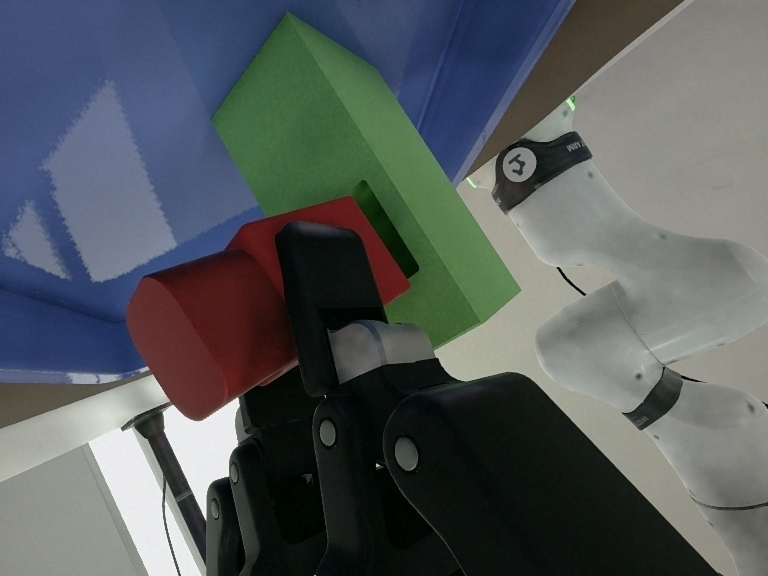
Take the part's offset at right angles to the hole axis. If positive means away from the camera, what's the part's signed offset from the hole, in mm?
-1.0 mm

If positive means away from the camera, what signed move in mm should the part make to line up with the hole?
+1.0 mm

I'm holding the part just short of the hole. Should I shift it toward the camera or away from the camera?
I should shift it away from the camera.

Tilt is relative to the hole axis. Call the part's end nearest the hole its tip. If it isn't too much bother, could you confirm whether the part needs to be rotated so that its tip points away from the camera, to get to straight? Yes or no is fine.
Yes

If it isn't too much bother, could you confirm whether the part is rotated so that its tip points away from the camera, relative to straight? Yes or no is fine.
No

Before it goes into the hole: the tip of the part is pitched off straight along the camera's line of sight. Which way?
Toward the lens

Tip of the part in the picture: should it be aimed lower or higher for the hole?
lower

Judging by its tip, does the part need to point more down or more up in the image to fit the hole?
down

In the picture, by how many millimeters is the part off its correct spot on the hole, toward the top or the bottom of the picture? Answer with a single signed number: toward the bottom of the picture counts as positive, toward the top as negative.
+3.8 mm

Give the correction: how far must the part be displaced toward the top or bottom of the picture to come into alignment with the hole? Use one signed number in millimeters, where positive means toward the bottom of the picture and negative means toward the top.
-3.8 mm

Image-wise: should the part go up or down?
Up
